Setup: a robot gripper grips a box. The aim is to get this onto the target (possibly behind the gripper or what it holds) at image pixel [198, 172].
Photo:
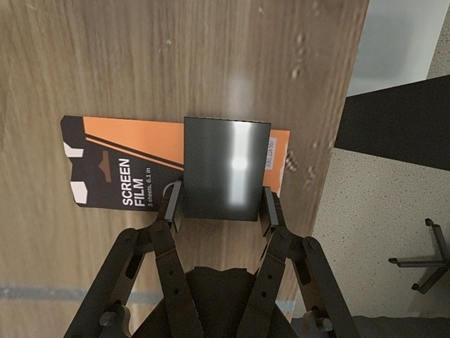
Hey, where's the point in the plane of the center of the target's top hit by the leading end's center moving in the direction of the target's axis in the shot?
[223, 166]
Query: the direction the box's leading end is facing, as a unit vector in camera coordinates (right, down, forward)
[-0.02, -0.28, 0.96]
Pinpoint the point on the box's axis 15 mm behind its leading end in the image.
[224, 172]
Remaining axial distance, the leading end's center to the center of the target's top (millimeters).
Can't tell exactly at this size: about 0 to 12 mm. A closer look would settle it.
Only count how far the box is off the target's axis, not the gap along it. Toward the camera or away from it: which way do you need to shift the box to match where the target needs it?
Away
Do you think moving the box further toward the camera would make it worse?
Yes
